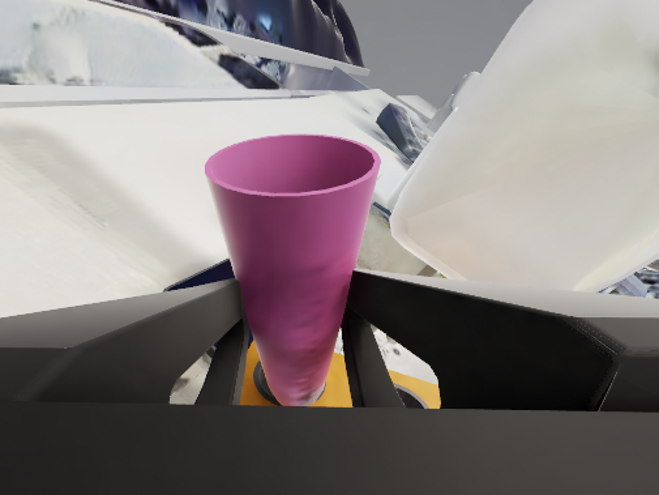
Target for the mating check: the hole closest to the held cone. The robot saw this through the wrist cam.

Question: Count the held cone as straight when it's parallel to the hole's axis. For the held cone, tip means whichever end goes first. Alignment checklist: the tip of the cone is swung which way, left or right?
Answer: right
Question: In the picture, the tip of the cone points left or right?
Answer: right
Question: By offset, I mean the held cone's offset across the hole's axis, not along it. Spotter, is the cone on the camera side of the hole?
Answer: Yes
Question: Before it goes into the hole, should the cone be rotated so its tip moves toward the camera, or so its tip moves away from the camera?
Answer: It should be rotated so its tip moves toward the camera.
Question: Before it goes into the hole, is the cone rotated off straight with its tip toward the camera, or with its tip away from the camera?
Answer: It's rotated with its tip away from the camera.
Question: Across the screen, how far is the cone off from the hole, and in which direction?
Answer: 3.5 mm to the right
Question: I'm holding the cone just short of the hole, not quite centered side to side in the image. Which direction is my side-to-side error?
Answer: Rightward.
